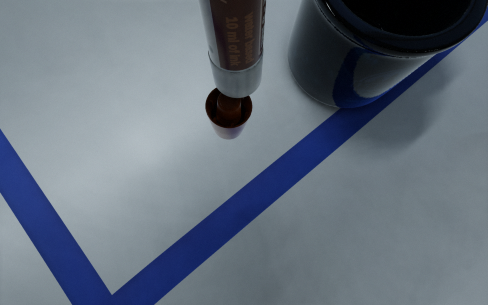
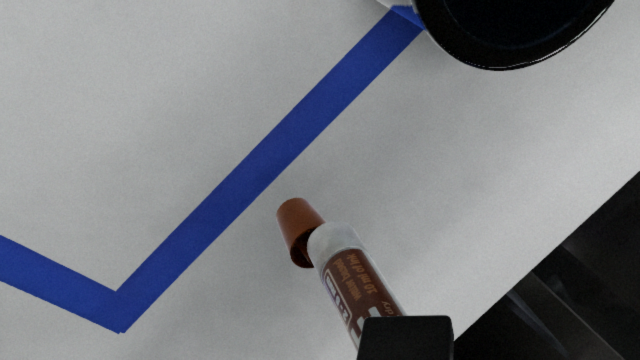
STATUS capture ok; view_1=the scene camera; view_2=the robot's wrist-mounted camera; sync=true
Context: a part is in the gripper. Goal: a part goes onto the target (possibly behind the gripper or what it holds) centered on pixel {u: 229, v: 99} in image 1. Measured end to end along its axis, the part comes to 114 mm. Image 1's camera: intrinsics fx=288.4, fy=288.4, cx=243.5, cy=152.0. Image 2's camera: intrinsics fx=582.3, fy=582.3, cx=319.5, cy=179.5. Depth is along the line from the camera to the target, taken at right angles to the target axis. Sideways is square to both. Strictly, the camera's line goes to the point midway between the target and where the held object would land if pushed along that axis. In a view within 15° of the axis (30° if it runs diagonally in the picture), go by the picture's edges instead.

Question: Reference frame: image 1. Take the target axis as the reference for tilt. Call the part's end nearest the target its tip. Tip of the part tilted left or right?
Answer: Right
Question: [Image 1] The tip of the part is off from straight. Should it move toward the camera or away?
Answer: away
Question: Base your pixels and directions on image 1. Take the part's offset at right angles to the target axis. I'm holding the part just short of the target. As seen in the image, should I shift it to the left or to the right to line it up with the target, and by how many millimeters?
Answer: To the left, 2.7 mm
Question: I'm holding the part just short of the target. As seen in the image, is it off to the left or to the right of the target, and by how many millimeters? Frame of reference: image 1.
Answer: To the right, 2.7 mm
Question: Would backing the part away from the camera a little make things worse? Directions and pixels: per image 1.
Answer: Yes
